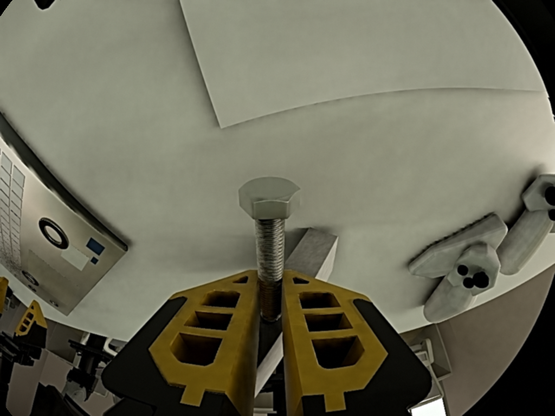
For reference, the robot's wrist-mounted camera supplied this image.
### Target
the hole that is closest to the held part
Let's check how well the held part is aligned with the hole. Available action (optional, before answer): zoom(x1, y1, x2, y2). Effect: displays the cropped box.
zoom(220, 250, 320, 350)
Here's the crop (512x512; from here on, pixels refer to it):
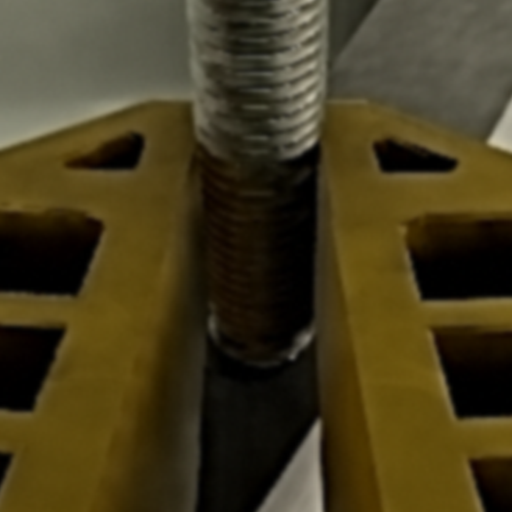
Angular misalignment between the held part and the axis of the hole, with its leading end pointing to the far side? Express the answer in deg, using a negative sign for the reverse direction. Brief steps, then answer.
Leading end at [263, 328]
30 mm back along its center line: [259, 87]
If it were straight, that would be at [229, 132]
The difference has a component of 42.5 px to the far side
At about 11.52 px/mm, that's 42.5 / 11.52 = 3.7 mm
Its tail end leans asin(3.7 / 30) = 7° that way, so its leading end points to the near side
Answer: -7
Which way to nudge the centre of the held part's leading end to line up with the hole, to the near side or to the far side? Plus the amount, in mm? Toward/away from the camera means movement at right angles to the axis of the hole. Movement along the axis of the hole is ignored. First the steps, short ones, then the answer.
Leading end at [263, 328], hole at [249, 331]
Gap along the axis ≈ 4.6 mm
Pushed straight in, it lands at [267, 350]
Its miss has a component of 21.2 px to the near side
Scale that way ≈ 9.61 px/mm
Offset = 21.2 / 9.61 = 2.2 mm
Answer: far side, 2.2 mm
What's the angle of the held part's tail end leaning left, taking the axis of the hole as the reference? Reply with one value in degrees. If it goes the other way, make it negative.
-5
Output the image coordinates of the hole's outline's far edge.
[240, 283]
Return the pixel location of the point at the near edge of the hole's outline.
[259, 381]
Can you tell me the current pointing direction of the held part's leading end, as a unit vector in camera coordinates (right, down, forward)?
[-0.01, 0.87, 0.50]
